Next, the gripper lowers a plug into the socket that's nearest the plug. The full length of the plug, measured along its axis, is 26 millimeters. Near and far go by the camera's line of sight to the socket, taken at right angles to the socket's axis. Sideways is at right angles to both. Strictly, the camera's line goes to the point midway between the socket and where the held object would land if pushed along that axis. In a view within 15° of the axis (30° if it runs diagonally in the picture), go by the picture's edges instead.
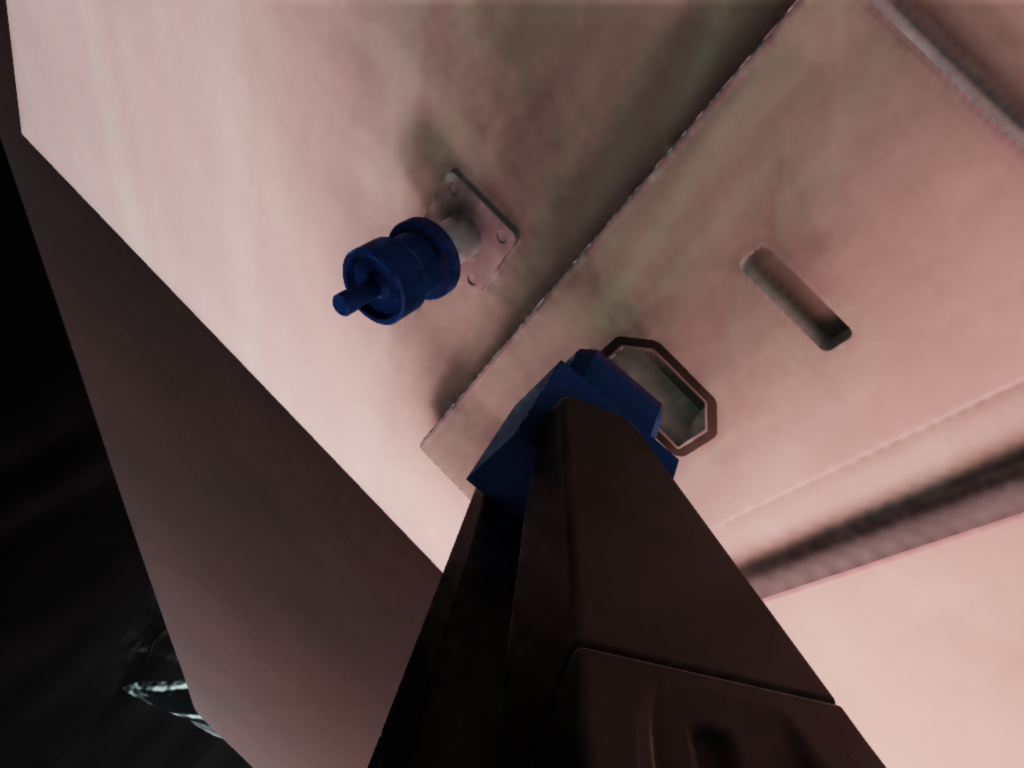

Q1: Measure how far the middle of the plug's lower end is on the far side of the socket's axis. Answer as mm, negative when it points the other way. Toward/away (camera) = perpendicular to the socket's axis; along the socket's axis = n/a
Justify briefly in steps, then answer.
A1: Leading end at (613, 391), socket at (657, 392)
Gap along the axis ≈ 9.1 mm
Pushed straight in, it lands at (637, 363)
Its miss has a component of 11.3 px toward the camera
Scale that way ≈ 4.9 px/mm
Offset = 11.3 / 4.9 = 2.3 mm
So: -2.3
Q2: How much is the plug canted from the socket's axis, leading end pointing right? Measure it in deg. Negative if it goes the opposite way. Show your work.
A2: Leading end at (613, 391)
10 mm back along its center line: (594, 431)
If it were straight, that would be at (583, 426)
The difference has a component of 11.5 px right
At about 7.16 px/mm, that's 11.5 / 7.16 = 1.6 mm
Its rear end leans asin(1.6 / 10) = 9° that way, so its leading end points left
So: -9
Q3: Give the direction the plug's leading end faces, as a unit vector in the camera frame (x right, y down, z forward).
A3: [0.39, -0.55, 0.74]
